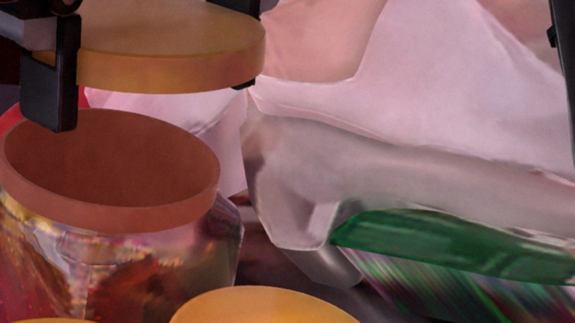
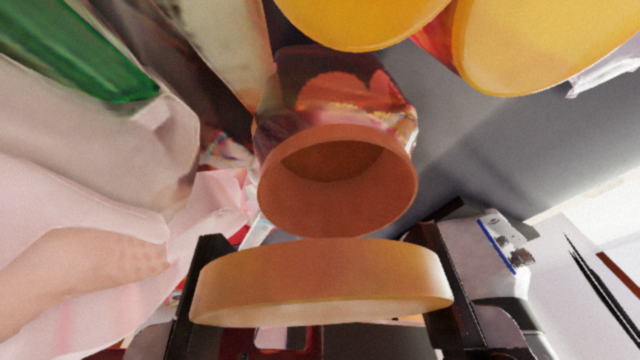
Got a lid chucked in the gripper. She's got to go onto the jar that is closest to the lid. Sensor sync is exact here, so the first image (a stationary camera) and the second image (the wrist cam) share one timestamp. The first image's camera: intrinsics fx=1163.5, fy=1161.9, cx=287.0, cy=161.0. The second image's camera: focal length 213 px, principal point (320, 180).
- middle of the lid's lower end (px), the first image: (145, 55)
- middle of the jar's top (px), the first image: (111, 154)
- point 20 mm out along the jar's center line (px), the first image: (118, 100)
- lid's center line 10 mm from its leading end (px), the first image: (146, 26)
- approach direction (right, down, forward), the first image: [-0.18, 0.88, 0.43]
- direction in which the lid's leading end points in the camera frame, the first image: [-0.08, 0.93, 0.37]
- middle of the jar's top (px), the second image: (337, 202)
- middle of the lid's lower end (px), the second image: (321, 279)
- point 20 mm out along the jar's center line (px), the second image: (342, 241)
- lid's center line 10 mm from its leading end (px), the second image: (323, 312)
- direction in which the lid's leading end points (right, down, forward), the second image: [-0.06, -0.80, 0.60]
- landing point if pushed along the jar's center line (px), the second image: (318, 203)
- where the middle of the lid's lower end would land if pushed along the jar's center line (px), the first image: (132, 149)
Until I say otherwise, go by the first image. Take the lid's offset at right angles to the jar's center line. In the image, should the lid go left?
Yes
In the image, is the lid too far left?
No
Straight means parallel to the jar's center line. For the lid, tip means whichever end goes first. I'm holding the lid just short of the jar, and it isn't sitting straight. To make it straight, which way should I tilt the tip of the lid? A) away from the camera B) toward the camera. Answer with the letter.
A
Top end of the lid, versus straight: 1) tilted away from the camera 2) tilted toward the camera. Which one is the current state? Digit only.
1
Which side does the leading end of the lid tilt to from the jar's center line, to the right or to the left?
right
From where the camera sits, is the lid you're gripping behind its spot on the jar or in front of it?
Behind
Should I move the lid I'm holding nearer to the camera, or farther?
I should move it nearer.
